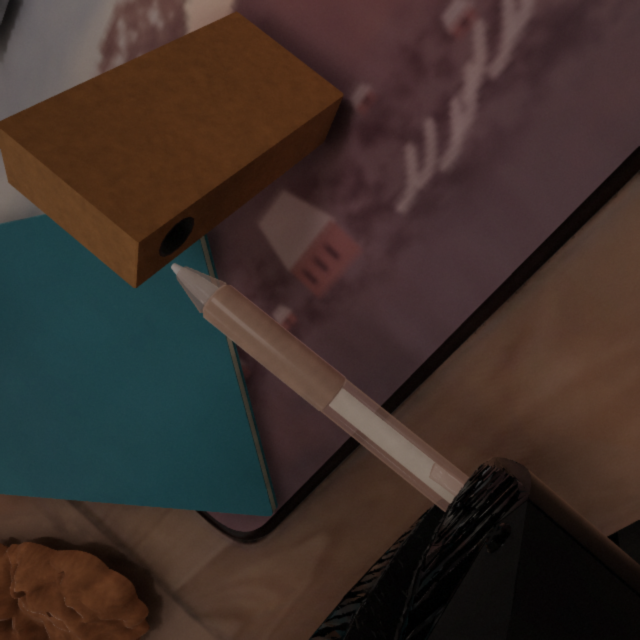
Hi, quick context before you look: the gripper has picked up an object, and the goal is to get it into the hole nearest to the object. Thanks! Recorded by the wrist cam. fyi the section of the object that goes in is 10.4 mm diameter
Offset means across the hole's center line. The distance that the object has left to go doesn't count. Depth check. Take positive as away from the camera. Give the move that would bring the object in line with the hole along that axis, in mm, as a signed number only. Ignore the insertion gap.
+7.3
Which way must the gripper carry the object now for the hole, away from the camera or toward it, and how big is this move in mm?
Away from the camera, 7.3 mm.
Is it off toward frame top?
No
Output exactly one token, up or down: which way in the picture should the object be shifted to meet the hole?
up
